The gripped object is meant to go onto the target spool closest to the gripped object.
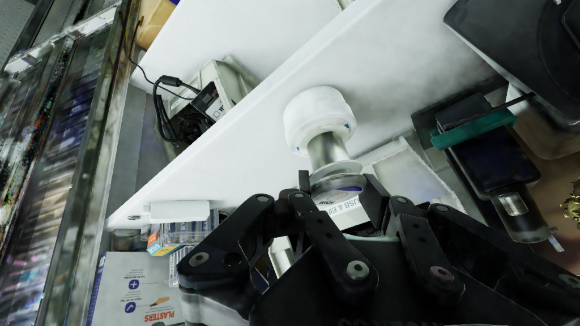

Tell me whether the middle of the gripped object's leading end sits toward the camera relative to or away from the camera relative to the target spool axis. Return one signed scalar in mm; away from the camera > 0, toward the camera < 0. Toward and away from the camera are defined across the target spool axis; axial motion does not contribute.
-6
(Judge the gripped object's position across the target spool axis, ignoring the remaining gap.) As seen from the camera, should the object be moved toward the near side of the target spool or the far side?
far
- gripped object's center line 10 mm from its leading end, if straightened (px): (337, 194)
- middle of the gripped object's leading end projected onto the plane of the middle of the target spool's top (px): (330, 175)
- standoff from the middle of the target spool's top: 5 mm
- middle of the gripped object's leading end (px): (332, 181)
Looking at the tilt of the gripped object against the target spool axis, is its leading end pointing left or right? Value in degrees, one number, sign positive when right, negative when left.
0
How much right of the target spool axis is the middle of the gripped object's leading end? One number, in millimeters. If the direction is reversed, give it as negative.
-2
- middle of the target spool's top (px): (334, 177)
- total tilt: 0°
